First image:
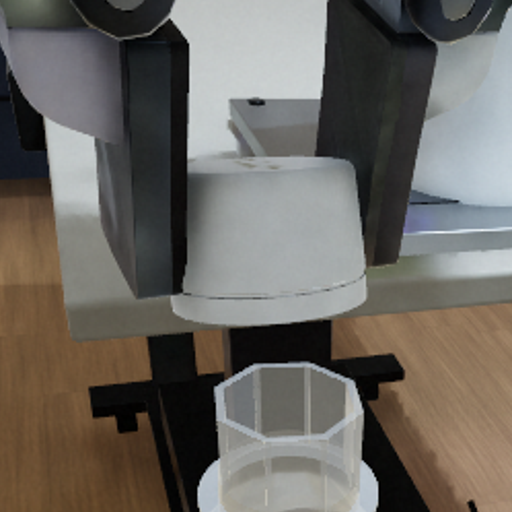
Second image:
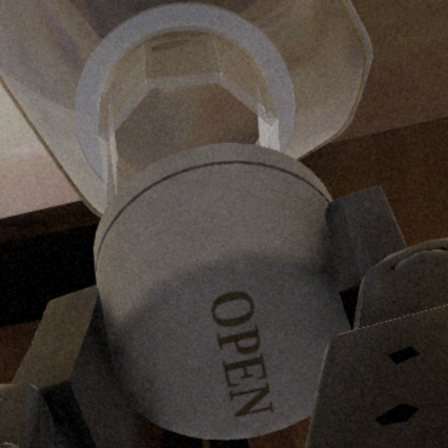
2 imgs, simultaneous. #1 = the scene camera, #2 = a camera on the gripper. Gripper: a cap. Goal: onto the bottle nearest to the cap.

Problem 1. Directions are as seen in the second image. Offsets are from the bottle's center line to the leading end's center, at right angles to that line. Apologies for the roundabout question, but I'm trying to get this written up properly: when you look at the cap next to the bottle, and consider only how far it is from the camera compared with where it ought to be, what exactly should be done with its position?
Move it closer to the camera
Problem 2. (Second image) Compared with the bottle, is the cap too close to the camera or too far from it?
Too far
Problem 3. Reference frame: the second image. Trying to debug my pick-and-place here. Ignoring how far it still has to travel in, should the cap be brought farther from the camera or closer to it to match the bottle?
Closer
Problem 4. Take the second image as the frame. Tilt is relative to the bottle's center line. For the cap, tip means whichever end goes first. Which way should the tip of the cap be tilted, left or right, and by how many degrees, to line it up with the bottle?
Right, 3 degrees
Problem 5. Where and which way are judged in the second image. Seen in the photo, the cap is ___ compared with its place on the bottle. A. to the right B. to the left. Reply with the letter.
A
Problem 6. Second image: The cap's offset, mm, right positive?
1.9 mm
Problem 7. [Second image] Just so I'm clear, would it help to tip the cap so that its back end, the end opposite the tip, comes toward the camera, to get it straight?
Yes
